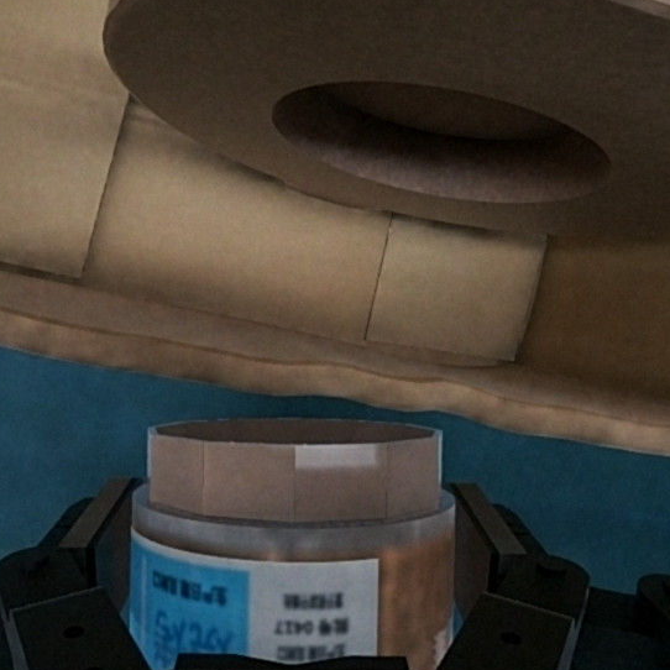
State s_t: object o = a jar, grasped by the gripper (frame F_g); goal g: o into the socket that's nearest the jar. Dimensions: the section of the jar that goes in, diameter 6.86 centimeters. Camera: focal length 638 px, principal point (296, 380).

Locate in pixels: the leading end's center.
(295, 427)
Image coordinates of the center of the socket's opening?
(433, 154)
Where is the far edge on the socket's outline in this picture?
(416, 191)
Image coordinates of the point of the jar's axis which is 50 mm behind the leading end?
(291, 655)
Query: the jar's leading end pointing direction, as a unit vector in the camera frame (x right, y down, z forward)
[0.02, -1.00, -0.01]
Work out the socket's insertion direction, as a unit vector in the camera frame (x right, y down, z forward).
[0.22, -0.97, -0.09]
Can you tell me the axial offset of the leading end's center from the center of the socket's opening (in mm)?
63.1 mm
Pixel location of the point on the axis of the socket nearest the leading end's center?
(364, 443)
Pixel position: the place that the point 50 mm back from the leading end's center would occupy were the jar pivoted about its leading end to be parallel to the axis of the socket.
(246, 642)
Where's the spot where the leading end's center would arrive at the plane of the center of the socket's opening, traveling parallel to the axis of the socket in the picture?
(360, 137)
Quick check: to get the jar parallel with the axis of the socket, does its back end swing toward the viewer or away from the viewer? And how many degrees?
away, 3°
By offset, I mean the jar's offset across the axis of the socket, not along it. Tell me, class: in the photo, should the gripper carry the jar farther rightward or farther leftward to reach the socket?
It should carry it farther rightward.
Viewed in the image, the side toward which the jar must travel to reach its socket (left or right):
Right
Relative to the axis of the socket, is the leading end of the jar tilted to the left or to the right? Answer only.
left
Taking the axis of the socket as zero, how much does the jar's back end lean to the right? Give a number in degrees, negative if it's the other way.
12
